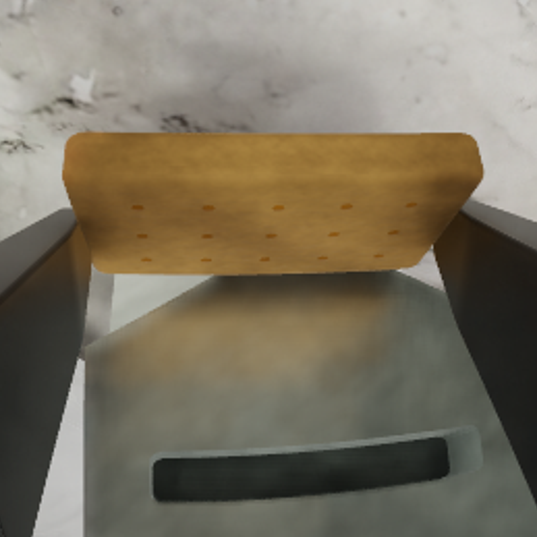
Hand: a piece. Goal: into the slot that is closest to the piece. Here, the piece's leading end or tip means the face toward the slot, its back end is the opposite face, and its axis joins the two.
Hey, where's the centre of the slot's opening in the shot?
(323, 468)
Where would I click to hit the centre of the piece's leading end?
(259, 257)
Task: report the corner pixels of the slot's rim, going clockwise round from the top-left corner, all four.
(148, 451), (478, 423), (484, 471), (149, 503)
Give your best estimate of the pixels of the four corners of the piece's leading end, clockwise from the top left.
(98, 237), (408, 234), (414, 270), (96, 276)
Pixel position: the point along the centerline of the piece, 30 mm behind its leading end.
(283, 177)
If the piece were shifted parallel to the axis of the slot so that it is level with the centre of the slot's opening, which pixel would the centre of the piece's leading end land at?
(254, 272)
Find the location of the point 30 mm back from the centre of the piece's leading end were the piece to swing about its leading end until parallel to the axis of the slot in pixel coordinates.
(283, 180)
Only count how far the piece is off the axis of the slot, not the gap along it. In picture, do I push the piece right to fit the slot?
Yes
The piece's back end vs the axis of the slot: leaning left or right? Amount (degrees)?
Right, 0.1°
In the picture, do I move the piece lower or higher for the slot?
Move it lower in the picture.
